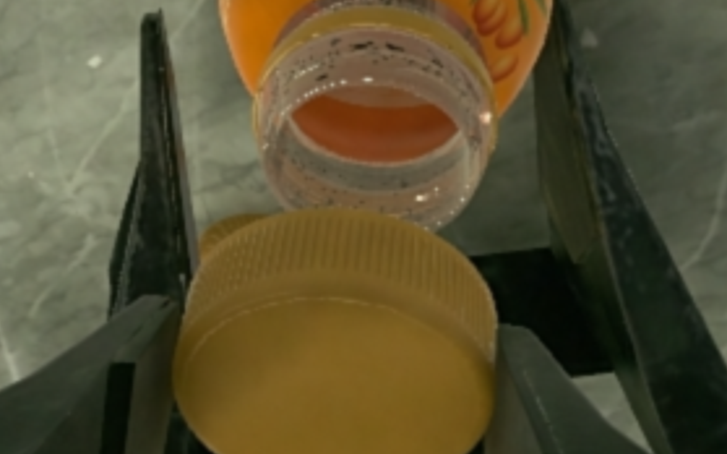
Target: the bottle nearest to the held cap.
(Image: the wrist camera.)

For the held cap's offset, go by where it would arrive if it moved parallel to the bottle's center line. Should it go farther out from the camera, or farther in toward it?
Farther out from the camera, 1.9 mm.
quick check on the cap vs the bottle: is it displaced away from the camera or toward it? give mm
toward the camera, 1.9 mm
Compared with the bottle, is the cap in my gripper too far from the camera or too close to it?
It's too close to the camera.
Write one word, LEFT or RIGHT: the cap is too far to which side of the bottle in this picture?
LEFT
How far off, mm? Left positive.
2.2 mm
